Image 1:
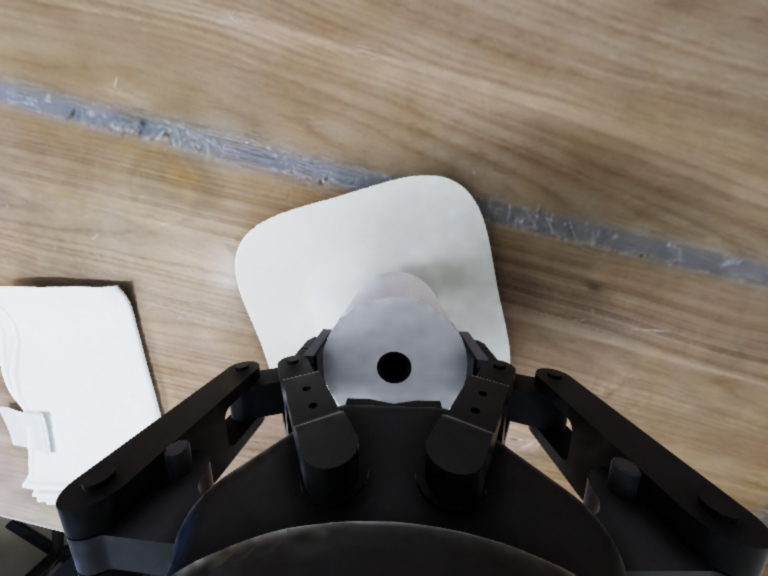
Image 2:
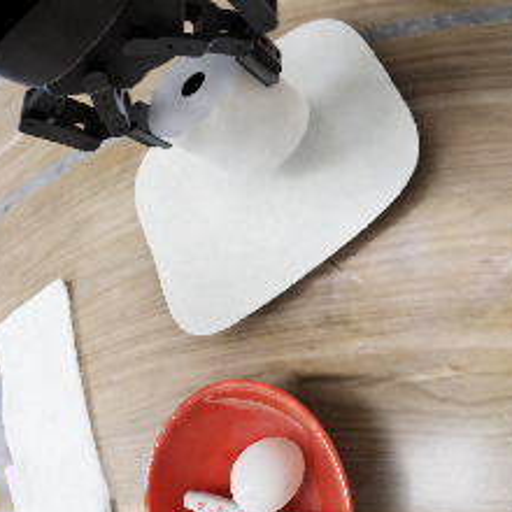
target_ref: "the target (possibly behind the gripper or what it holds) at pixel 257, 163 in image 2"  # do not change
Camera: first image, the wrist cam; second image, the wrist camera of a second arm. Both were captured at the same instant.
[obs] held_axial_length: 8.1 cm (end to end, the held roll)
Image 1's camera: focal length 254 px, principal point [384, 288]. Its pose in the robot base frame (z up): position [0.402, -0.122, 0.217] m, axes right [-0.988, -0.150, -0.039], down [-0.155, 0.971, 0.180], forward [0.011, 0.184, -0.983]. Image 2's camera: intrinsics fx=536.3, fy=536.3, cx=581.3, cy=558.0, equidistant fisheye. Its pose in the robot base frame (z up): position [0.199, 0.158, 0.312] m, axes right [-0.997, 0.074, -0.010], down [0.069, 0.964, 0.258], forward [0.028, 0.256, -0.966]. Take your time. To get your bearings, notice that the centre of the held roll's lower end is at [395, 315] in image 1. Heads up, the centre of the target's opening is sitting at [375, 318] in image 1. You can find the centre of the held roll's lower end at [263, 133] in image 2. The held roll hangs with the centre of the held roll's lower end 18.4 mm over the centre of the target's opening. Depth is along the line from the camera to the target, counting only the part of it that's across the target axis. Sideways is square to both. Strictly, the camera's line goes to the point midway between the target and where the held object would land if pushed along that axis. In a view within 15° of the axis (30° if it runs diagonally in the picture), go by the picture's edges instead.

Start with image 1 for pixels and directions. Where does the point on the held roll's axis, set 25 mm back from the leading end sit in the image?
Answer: [394, 326]
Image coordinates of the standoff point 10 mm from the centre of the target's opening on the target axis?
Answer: [374, 322]
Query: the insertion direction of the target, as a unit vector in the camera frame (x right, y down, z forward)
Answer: [0.04, -0.18, 0.98]
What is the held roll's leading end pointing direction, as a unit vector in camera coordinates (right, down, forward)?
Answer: [0.05, -0.21, 0.98]
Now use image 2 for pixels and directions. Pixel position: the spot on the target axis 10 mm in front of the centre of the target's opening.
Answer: [249, 158]
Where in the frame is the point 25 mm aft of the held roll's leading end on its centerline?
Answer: [244, 119]
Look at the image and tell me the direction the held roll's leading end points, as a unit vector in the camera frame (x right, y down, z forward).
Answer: [0.01, -0.29, 0.96]
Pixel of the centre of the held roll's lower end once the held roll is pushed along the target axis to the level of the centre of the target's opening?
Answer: [277, 143]
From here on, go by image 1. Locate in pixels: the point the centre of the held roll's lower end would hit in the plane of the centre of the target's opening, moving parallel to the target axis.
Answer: [394, 309]
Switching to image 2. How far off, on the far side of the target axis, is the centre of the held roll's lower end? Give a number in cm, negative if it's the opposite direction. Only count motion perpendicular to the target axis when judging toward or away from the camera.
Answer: -0.22
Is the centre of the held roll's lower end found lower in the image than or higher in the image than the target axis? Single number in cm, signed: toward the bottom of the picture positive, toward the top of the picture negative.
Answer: -1.93
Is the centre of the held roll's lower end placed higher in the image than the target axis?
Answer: Yes
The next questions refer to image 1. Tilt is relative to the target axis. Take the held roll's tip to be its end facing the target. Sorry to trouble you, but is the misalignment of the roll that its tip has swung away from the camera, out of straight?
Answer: No
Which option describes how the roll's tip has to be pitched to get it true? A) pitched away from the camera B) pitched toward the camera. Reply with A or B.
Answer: A
